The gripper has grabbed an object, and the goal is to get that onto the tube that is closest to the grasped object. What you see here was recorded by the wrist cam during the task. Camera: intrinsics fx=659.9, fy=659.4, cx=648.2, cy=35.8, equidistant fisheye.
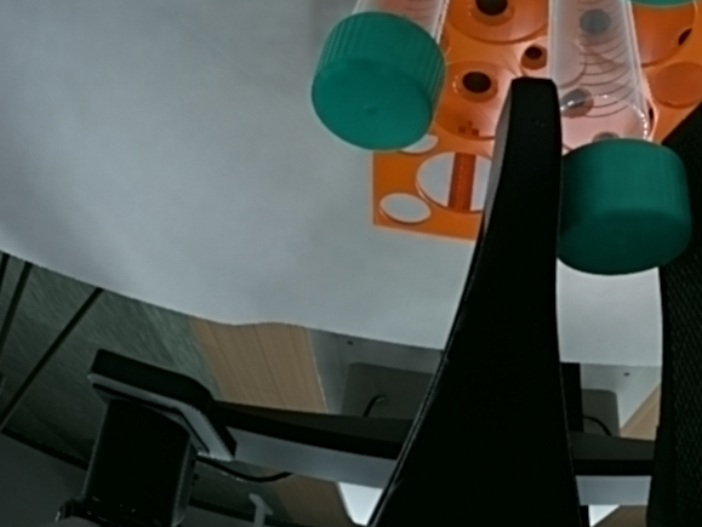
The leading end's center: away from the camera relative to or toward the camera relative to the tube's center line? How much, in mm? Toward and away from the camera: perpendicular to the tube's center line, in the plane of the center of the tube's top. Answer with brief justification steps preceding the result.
Leading end at (614, 181), tube at (598, 132)
Gap along the axis ≈ 9.1 mm
Pushed straight on, it lands at (610, 138)
Its miss has a component of 6.4 px away from the camera
Scale that way ≈ 4.4 px/mm
Offset = 6.4 / 4.4 = 1.5 mm
=> 1.5 mm away

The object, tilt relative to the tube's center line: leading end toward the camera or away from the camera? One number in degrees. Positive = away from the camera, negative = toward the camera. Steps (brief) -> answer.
If it were straight, the object would be seen about 50° from end-on
It's seen about 55° from end-on
Its tail end leans 55 - 50 = 5° away from the camera, so its leading end points toward the camera
=> -5

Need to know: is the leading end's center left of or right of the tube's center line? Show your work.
Leading end at (614, 181), tube at (598, 132)
Gap along the axis ≈ 9.1 mm
Pushed straight on, it lands at (610, 138)
Its miss has a component of 12.4 px right
Scale that way ≈ 6.29 px/mm
Offset = 12.4 / 6.29 = 2.0 mm
=> Right

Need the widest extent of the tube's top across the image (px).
104

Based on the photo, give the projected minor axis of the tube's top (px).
73

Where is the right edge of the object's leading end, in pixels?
(685, 173)

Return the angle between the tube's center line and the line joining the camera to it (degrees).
45

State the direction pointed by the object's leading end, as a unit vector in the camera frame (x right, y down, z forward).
[-0.13, -0.67, 0.73]
